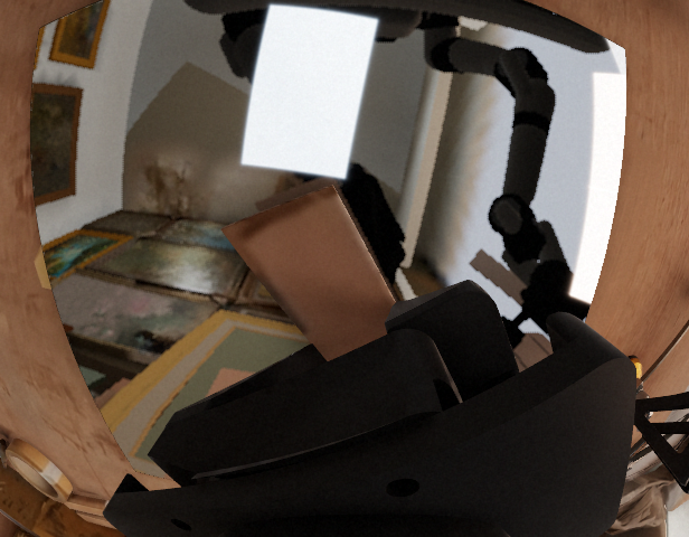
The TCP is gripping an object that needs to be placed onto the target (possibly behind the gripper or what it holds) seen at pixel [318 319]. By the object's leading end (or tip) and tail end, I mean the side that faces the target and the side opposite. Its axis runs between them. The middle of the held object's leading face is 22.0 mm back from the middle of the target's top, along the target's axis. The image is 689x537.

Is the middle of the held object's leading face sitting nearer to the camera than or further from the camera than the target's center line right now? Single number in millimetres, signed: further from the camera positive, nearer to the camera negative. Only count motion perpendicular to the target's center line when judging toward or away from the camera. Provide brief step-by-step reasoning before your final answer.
Leading end at [350, 322], target at [318, 319]
Gap along the axis ≈ 22.0 mm
Pushed straight on, it lands at [347, 299]
Its miss has a component of 18.7 px nearer to the camera
Scale that way ≈ 1.81 px/mm
Offset = 18.7 / 1.81 = 10.3 mm
Answer: -10.3
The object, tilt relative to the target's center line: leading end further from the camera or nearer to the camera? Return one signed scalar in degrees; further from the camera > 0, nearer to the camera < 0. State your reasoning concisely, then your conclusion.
If it were straight, the object would be seen about 31° from end-on
It's seen about 35° from end-on
Its tail end leans 35 - 31 = 4° further from the camera, so its leading end points nearer to the camera
Answer: -4
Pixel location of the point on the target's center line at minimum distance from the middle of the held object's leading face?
[317, 344]
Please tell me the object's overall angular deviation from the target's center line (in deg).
5
